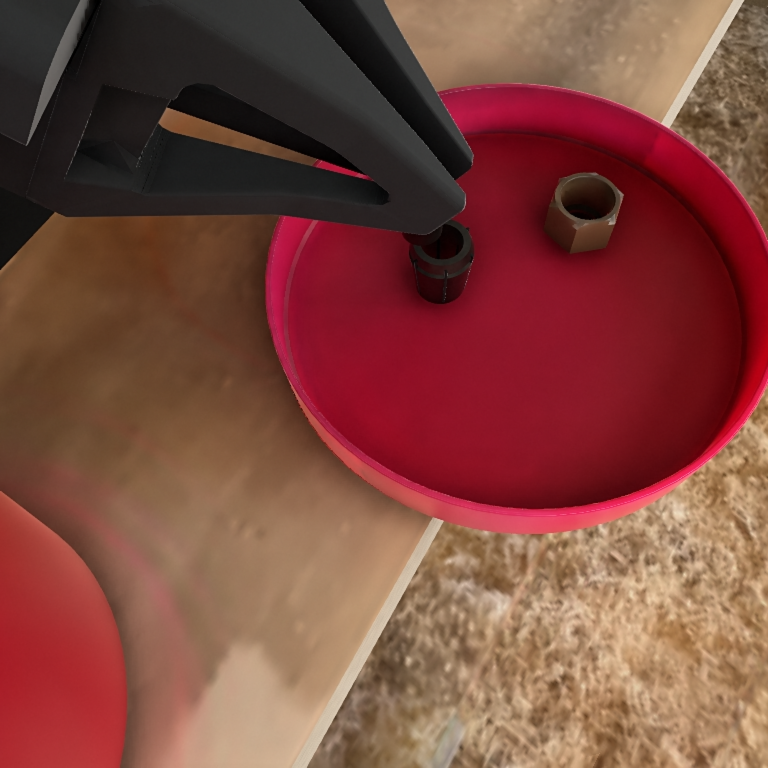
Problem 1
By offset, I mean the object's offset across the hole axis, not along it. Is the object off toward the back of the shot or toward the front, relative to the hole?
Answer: Toward the back
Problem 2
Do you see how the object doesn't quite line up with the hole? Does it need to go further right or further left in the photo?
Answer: It needs to go further right.
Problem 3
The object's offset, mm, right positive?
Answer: -4.8 mm
